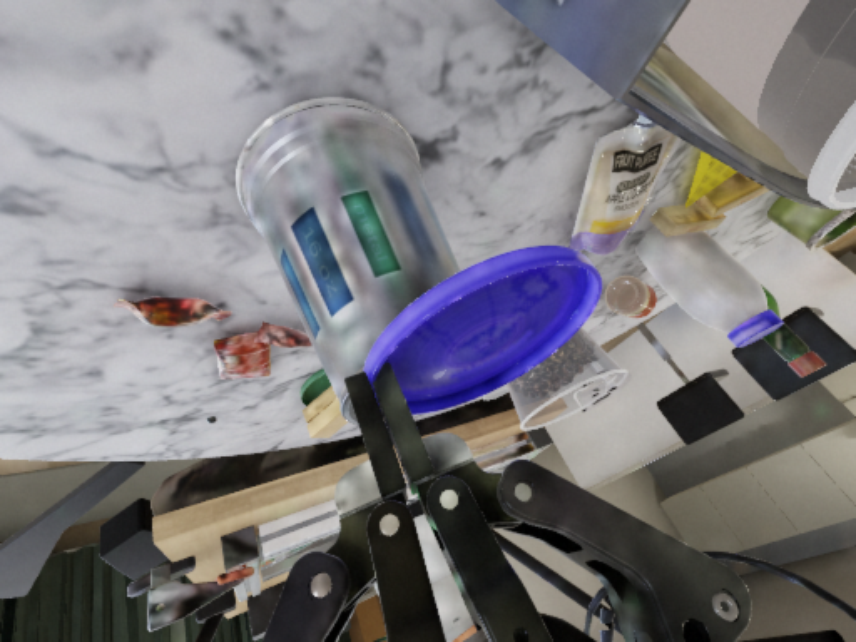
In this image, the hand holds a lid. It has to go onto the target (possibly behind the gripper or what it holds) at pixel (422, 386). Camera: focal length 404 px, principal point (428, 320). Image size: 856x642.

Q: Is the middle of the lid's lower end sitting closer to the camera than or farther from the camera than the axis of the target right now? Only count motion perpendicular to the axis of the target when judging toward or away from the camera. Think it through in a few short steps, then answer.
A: Leading end at (480, 336), target at (422, 386)
Gap along the axis ≈ 0.8 mm
Pushed straight on, it lands at (479, 334)
Its miss has a component of 20.6 px closer to the camera
Scale that way ≈ 1.03 px/mm
Offset = 20.6 / 1.03 = 20.0 mm
Answer: closer

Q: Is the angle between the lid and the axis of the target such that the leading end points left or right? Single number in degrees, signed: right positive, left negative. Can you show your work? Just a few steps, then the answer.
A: Leading end at (480, 336)
10 mm back along its center line: (493, 359)
If it were straight, that would be at (493, 359)
The difference has a component of 0.1 px right
At about 2.9 px/mm, that's 0.1 / 2.9 = 0.0 mm
Its tail end leans asin(0.0 / 10) = 0° that way
Answer: 0
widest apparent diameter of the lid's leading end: 256 px
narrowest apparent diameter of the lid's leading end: 109 px
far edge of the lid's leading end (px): (490, 376)
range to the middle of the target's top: 16.4 cm
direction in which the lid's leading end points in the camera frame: [-0.39, -0.78, 0.49]
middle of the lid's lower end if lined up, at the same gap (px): (423, 387)
